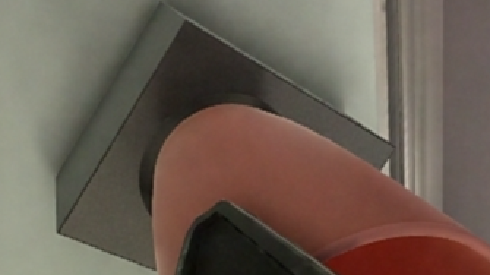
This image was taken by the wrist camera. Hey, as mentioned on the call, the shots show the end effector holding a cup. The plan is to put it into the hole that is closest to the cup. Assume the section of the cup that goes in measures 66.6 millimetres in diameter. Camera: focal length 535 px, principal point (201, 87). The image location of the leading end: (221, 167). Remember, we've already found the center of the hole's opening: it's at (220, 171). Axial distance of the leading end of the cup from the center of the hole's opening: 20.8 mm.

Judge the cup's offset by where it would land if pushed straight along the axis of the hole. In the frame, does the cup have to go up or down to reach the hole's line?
It has to go down in the frame.
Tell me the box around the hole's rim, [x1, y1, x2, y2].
[139, 93, 295, 243]
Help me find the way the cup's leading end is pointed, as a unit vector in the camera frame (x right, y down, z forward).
[-0.26, -0.30, 0.92]
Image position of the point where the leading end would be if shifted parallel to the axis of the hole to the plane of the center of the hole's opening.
(207, 146)
